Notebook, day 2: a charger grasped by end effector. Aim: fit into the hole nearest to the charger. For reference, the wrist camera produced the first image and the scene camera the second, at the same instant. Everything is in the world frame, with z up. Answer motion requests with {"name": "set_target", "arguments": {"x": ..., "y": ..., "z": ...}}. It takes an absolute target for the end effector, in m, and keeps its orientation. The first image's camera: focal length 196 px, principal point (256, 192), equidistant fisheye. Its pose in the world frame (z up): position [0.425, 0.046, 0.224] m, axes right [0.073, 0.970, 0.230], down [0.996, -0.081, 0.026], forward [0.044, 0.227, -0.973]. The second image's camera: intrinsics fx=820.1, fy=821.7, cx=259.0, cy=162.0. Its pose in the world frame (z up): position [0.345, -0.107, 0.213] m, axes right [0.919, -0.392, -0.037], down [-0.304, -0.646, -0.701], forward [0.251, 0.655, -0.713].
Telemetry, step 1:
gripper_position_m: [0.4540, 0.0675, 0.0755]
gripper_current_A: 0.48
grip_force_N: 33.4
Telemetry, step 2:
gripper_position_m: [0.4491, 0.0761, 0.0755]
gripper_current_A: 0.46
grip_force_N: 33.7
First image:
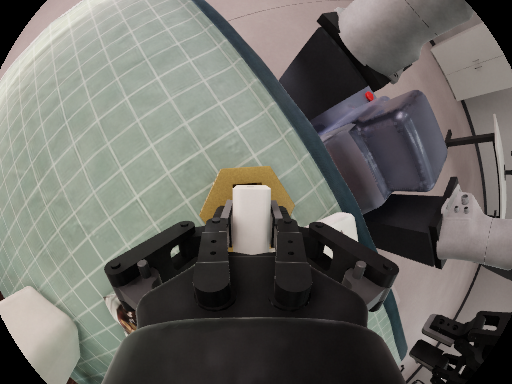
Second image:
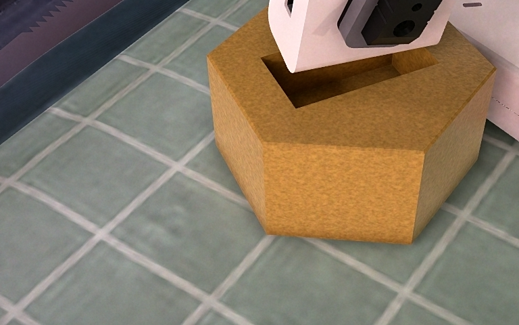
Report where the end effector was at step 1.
[0.4540, 0.0675, 0.0755]
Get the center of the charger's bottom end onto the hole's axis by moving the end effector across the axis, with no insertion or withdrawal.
{"name": "set_target", "arguments": {"x": 0.4488, "y": 0.0761, "z": 0.0755}}
